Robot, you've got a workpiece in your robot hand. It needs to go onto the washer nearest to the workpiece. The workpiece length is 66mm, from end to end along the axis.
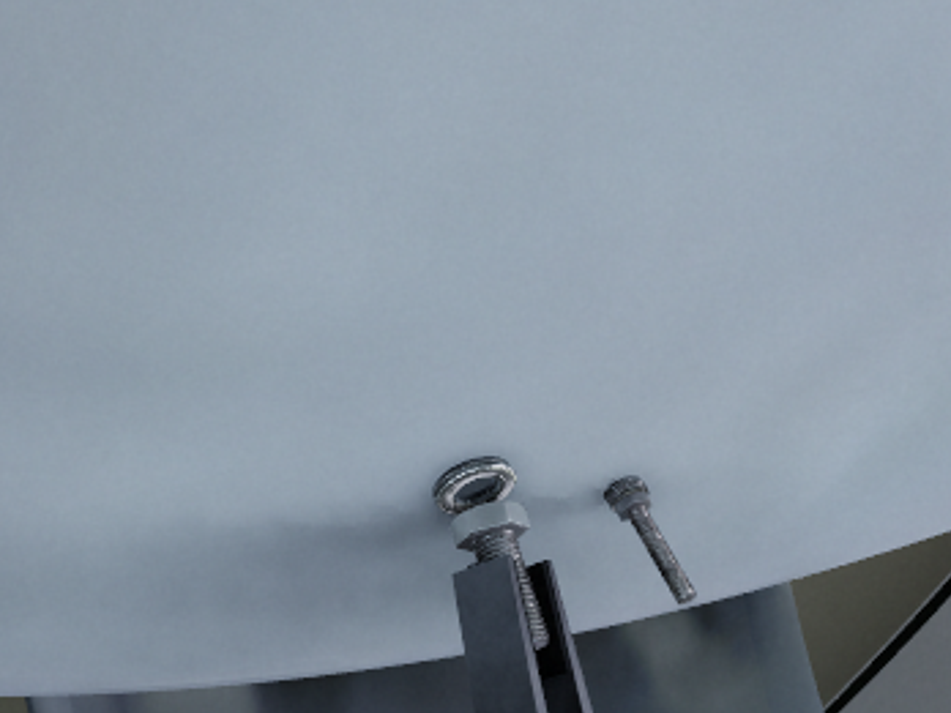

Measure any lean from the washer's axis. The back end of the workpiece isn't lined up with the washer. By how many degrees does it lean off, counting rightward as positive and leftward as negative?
-7.1°
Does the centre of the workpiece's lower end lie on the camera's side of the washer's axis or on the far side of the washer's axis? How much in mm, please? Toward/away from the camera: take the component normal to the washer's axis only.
Unclear from this view: somewhere between 10.0 mm to the far side and 21.0 mm to the far side. A closer look or another angle would help.
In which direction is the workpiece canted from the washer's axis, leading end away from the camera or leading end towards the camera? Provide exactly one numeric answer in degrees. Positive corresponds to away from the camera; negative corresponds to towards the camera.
-8.8
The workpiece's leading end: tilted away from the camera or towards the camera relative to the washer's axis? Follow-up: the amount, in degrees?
towards, 8.8°
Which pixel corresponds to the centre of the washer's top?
(477, 491)
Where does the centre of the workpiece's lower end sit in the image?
(485, 514)
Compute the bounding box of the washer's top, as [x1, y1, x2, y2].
[437, 466, 517, 515]
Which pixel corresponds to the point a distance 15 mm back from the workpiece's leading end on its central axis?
(495, 544)
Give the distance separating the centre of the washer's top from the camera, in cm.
58.1 cm
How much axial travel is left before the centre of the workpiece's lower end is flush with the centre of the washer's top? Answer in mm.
3.8 mm
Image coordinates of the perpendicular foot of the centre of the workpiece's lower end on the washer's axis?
(480, 498)
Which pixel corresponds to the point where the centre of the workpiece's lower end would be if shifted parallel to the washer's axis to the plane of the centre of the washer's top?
(482, 507)
